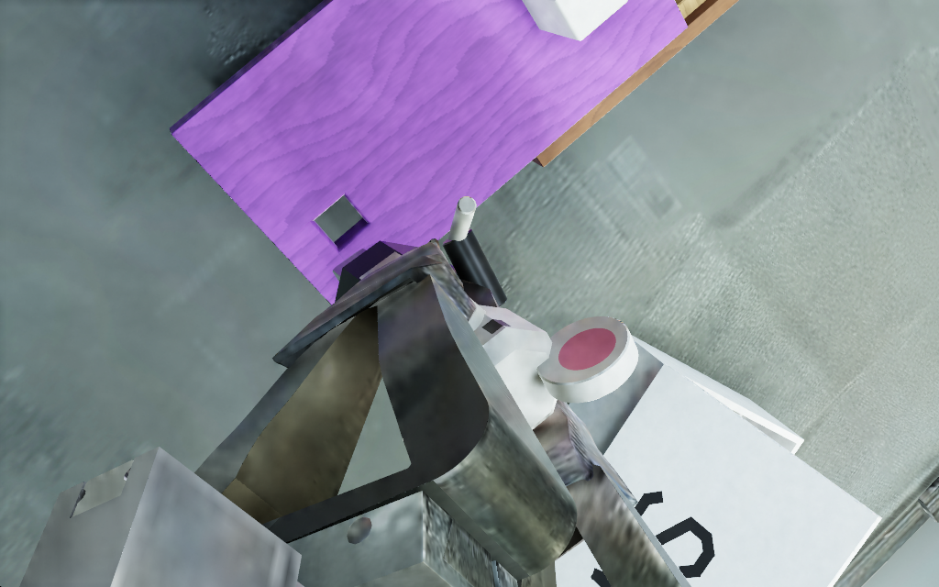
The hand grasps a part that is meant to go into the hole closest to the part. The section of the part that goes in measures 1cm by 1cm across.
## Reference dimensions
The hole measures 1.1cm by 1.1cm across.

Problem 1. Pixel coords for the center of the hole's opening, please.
(341, 222)
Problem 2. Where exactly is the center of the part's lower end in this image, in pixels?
(351, 270)
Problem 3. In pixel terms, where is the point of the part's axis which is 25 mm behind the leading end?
(389, 297)
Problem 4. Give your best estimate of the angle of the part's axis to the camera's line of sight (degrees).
26
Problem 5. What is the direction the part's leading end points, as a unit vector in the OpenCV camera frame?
[-0.46, -0.28, 0.84]
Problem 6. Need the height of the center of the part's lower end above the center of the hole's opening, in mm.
24
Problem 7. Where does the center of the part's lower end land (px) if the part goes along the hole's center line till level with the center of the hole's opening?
(329, 240)
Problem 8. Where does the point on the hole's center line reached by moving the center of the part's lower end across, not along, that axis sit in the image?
(365, 251)
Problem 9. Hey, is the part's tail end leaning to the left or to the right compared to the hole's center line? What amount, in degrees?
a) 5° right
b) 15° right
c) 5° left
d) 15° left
a
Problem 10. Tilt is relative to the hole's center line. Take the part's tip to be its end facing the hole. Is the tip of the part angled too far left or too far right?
Too far left
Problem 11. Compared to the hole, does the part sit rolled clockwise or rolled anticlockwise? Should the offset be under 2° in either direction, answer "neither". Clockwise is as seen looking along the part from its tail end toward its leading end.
Clockwise
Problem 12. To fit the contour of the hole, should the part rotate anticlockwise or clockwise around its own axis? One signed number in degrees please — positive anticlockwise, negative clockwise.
8
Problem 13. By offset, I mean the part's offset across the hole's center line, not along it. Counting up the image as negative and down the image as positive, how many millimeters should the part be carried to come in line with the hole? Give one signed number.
-5 mm
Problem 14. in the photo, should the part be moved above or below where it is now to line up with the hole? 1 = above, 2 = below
1
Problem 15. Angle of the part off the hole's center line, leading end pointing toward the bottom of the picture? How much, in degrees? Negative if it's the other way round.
5
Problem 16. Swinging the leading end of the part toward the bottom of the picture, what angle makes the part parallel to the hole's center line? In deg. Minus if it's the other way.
-5
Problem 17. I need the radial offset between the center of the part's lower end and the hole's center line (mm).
6
